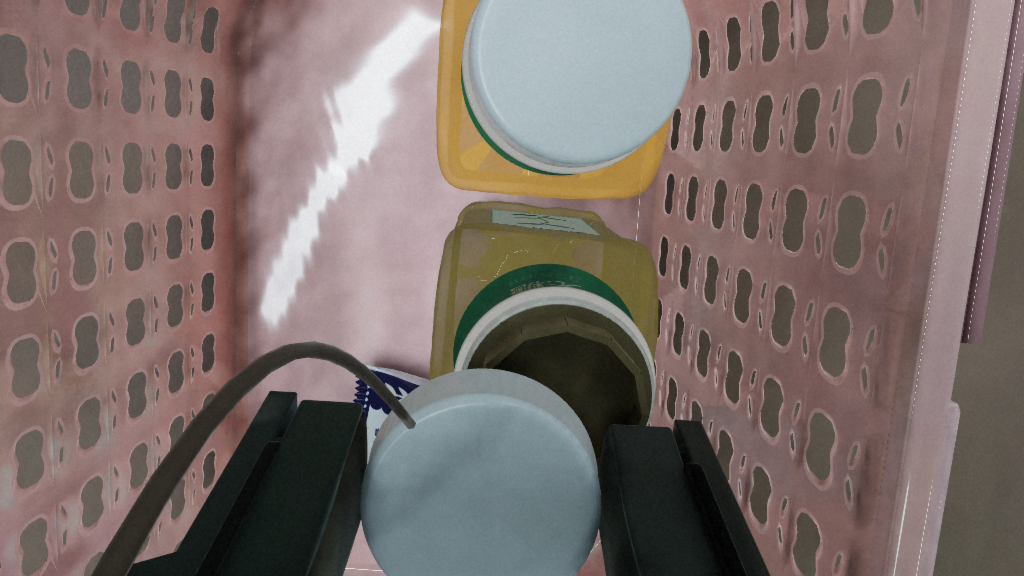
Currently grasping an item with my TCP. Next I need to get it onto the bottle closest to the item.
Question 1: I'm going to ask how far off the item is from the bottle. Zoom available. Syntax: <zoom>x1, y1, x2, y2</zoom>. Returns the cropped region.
<zoom>210, 16, 770, 576</zoom>
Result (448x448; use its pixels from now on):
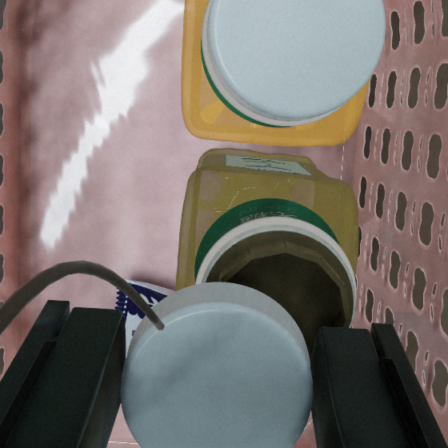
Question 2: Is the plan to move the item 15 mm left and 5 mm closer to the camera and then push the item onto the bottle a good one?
No. That move goes the wrong way. Shift the item 15 mm right and 5 mm closer to the camera. Then guide it straight on.
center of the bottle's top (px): (281, 316)
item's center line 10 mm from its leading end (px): (216, 390)
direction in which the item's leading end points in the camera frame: [-0.01, -0.19, 0.98]
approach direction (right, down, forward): [-0.02, -0.18, 0.98]
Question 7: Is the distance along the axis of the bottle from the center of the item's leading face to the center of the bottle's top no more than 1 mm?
no
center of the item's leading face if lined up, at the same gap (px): (286, 339)
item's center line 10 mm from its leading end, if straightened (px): (217, 389)
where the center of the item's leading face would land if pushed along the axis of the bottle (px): (219, 343)
